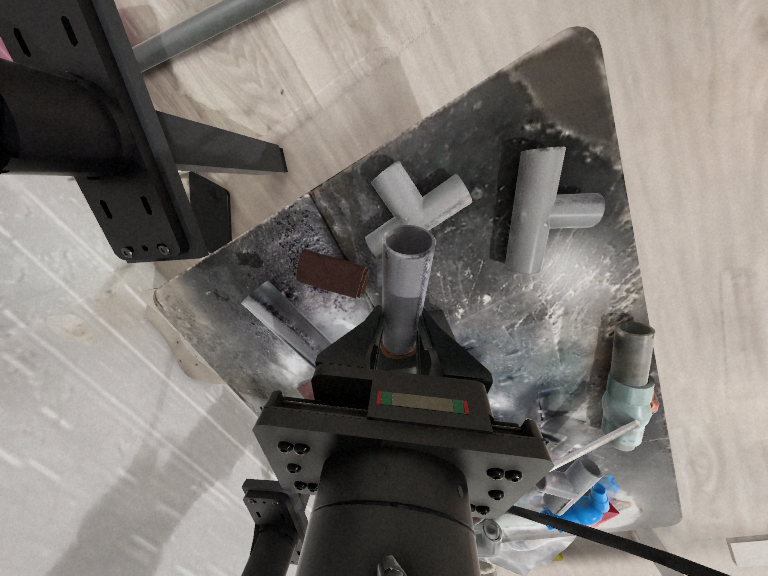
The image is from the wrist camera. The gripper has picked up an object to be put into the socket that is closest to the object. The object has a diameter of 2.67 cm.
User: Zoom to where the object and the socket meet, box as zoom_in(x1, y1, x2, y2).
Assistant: zoom_in(310, 210, 500, 400)
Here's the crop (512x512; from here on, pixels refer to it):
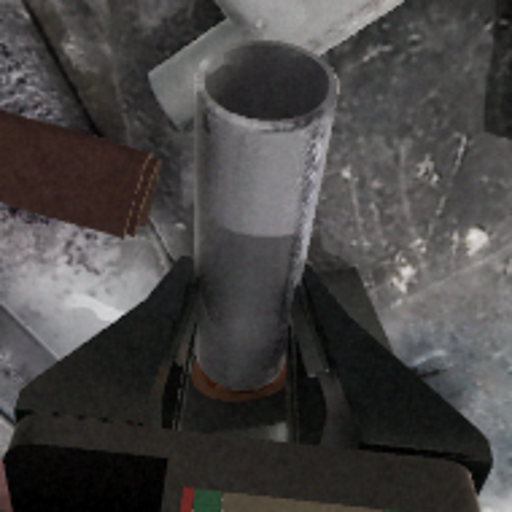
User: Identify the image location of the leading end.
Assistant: (240, 349)
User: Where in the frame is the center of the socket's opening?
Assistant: (246, 363)
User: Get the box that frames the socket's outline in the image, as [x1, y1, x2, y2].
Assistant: [201, 337, 293, 393]
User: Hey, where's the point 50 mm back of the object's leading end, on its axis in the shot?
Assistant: (251, 240)
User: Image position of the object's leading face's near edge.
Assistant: (246, 391)
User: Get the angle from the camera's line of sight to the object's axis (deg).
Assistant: 31°
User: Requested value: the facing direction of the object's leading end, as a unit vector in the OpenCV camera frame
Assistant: [0.00, 0.67, 0.74]
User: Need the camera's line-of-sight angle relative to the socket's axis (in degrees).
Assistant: 55°
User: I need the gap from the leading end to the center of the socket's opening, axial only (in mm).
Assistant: 8.6 mm
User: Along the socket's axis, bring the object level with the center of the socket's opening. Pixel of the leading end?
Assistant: (246, 373)
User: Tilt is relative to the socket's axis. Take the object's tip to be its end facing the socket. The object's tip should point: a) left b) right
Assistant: b
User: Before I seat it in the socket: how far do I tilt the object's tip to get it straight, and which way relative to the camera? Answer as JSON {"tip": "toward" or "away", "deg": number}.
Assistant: {"tip": "toward", "deg": 27}
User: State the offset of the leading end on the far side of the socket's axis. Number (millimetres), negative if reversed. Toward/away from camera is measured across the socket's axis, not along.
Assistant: -4.7
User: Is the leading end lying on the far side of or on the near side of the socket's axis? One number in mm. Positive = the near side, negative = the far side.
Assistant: 4.7
